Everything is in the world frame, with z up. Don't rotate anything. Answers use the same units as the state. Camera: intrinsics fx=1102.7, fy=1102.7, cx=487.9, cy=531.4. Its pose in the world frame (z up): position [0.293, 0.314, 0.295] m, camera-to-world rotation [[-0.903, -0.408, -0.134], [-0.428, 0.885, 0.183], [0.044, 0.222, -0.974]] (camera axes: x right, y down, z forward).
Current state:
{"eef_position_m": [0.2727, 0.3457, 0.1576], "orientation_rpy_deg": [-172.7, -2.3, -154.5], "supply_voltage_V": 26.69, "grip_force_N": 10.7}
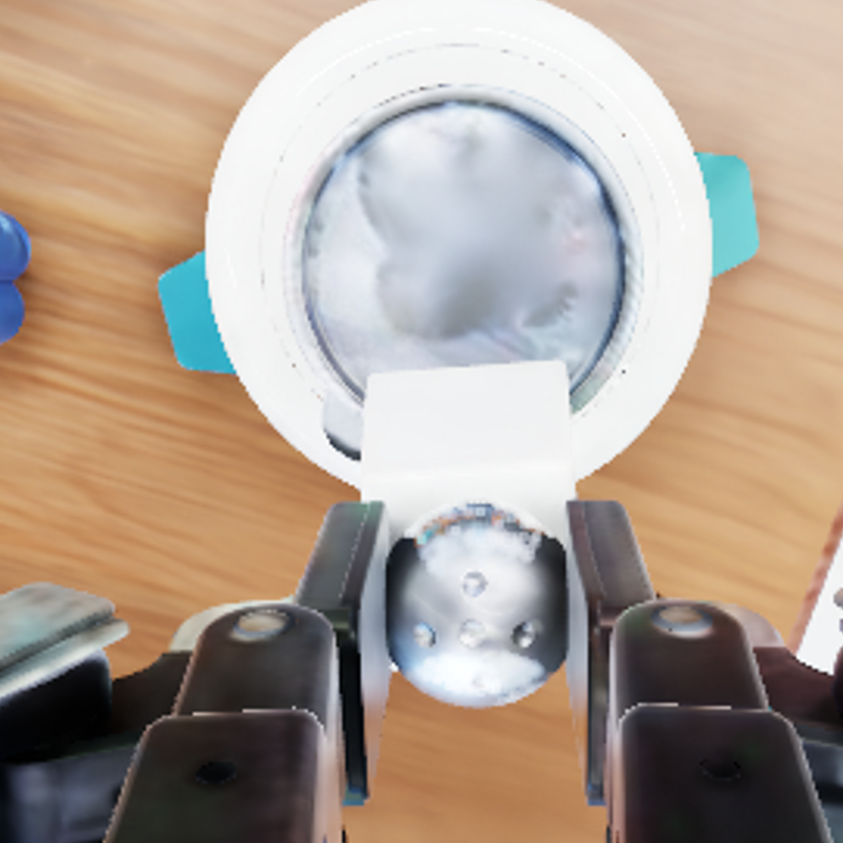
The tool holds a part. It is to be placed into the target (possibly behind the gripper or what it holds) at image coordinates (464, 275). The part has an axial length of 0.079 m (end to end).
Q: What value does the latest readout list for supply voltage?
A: 26.69 V

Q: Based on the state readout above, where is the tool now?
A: [0.2727, 0.3457, 0.1576]

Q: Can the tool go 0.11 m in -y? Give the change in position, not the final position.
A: [0.0000, -0.1100, 0.0000]
